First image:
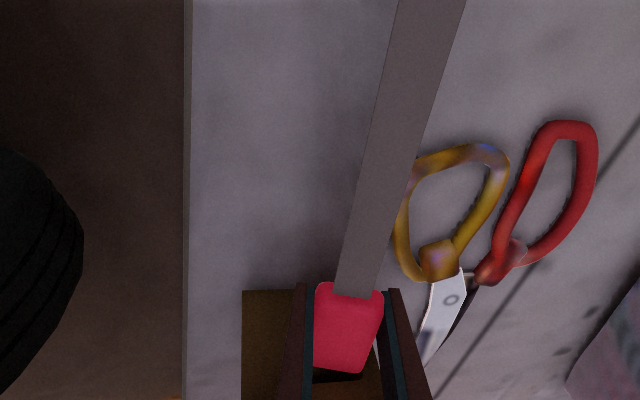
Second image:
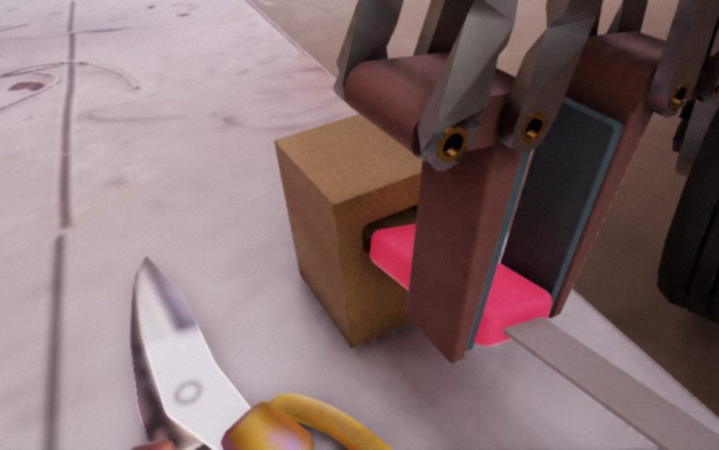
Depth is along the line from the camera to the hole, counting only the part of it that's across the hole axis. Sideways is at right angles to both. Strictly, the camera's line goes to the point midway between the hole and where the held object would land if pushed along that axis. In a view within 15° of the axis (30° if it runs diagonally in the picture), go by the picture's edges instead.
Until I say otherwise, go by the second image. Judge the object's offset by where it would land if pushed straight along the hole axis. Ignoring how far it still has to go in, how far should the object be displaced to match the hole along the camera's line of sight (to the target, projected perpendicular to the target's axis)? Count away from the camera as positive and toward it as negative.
-2.3 mm

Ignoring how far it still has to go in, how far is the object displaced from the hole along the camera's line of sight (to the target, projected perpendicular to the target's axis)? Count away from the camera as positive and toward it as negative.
+2.3 mm

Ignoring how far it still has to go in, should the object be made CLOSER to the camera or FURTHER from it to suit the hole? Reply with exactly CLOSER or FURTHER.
CLOSER

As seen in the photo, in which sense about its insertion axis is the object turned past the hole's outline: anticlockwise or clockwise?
clockwise

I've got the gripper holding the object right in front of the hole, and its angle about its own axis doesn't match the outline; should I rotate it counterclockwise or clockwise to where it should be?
Rotate it 15.3° counterclockwise.

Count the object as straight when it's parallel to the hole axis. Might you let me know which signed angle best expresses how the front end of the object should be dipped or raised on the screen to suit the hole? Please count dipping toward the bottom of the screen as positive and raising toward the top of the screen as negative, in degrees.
-6.9°

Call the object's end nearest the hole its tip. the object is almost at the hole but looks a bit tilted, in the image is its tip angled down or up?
its tip is angled down.

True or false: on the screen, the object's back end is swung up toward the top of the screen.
True

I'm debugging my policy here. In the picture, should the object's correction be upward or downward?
Upward

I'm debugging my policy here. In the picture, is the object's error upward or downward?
Downward

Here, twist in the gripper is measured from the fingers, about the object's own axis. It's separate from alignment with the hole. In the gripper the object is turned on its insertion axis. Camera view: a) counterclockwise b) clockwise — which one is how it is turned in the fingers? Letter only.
b

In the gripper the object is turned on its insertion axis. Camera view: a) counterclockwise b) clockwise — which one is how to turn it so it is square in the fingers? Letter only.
a
